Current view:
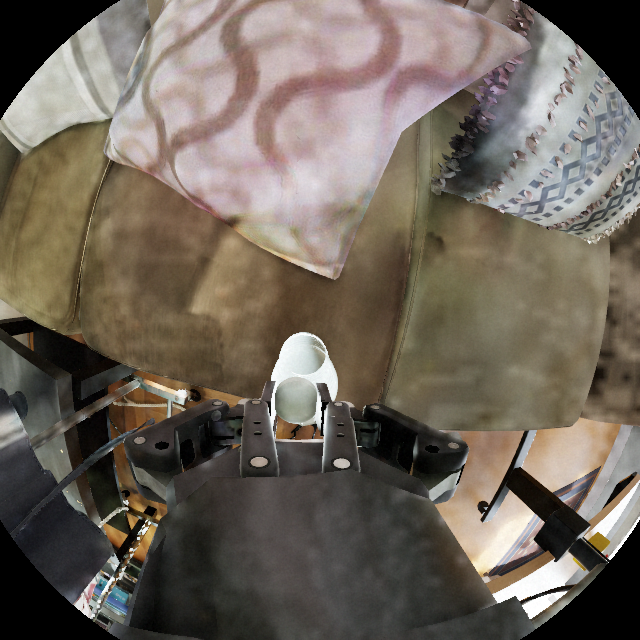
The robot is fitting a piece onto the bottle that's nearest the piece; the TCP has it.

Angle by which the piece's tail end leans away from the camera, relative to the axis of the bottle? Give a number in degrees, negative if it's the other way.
-1.5
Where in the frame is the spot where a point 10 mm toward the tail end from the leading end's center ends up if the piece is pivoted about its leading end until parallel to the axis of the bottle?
[296, 403]
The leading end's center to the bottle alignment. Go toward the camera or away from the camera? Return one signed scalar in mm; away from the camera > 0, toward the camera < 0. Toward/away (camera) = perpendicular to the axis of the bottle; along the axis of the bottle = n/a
14
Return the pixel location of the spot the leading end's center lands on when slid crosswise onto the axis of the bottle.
[305, 415]
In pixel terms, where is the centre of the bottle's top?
[305, 411]
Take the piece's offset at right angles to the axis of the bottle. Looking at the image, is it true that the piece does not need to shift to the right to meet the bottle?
No
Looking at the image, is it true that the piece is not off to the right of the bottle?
Yes
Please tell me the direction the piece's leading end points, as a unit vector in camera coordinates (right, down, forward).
[-0.09, -0.07, 0.99]
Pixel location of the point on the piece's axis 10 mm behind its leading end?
[296, 402]
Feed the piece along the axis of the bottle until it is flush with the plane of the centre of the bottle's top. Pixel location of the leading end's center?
[296, 393]
